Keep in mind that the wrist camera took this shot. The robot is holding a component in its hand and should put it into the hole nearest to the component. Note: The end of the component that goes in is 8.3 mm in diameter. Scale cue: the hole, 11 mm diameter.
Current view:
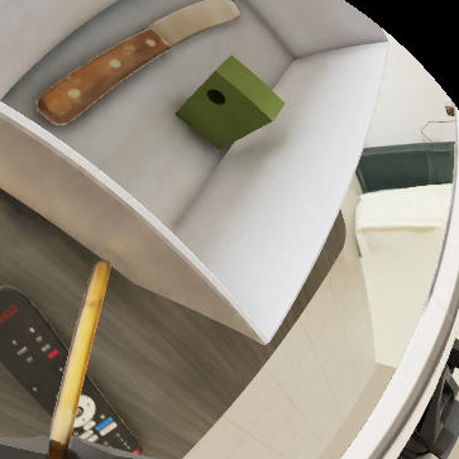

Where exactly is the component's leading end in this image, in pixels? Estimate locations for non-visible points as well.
(103, 260)

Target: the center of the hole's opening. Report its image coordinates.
(216, 97)

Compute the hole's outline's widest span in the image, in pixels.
21

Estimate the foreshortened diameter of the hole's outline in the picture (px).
12

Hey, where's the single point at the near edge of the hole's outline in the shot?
(220, 92)

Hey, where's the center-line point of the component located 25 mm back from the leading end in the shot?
(89, 314)

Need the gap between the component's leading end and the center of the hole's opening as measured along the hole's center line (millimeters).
113

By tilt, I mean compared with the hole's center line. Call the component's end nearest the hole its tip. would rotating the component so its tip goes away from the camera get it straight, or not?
no

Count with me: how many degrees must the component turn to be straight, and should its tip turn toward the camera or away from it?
8 degrees, toward the camera.

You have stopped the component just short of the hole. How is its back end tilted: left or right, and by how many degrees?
Right, 18°

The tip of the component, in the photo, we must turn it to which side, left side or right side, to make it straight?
right
